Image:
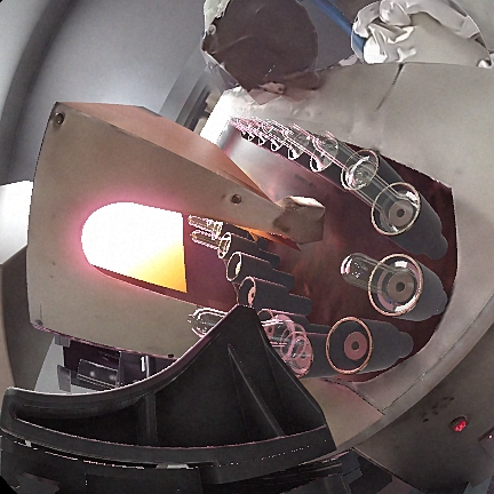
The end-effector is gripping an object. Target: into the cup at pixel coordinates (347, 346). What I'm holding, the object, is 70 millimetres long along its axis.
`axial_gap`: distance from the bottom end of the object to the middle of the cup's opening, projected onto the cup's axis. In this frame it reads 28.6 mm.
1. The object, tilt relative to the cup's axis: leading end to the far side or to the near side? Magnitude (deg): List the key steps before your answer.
Leading end at [292, 342]
50 mm back along its center line: [223, 327]
If it were straight, that would be at [221, 333]
The difference has a component of 0.9 px to the near side
At about 0.8 px/mm, that's 0.9 / 0.8 = 1.1 mm
Its tail end leans asin(1.1 / 50) = 1° that way, so its leading end points to the far side
Final answer: 1 deg to the far side
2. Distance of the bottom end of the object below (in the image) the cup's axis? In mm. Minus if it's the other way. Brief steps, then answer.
Leading end at [292, 342], cup at [347, 346]
Gap along the axis ≈ 28.6 mm
Pushed straight in, it lands at [322, 344]
Its miss has a component of 1.3 px toward the top of the picture
Scale that way ≈ 1.43 px/mm
Offset = 1.3 / 1.43 = 0.9 mm
Final answer: -0.9
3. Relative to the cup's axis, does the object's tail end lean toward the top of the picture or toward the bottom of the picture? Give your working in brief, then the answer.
Leading end at [292, 342]
50 mm back along its center line: [223, 327]
If it were straight, that would be at [221, 333]
The difference has a component of 6.4 px toward the top of the picture
At about 1.84 px/mm, that's 6.4 / 1.84 = 3.5 mm
Its tail end leans asin(3.5 / 50) = 4° that way, so its leading end points toward the bottom of the picture
Final answer: Up
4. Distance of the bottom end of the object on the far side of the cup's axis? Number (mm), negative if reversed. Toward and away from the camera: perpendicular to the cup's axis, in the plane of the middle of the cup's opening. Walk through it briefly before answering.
Leading end at [292, 342], cup at [347, 346]
Gap along the axis ≈ 28.6 mm
Pushed straight in, it lands at [322, 344]
Its miss has a component of 25.2 px to the far side
Scale that way ≈ 1.12 px/mm
Offset = 25.2 / 1.12 = 22.5 mm
Final answer: 22.5
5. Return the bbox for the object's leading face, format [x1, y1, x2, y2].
[279, 323, 306, 361]
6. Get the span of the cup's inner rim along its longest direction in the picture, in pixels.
50
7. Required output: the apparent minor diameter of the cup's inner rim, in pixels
41
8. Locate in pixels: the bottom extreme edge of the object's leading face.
[289, 361]
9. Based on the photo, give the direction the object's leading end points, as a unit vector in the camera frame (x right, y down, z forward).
[0.79, 0.38, 0.48]
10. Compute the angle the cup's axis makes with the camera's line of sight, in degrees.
36
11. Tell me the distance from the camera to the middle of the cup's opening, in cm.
16.7 cm
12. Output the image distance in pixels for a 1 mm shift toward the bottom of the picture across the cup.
1.5
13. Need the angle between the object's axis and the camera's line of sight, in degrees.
48
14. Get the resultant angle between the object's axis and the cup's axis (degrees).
4
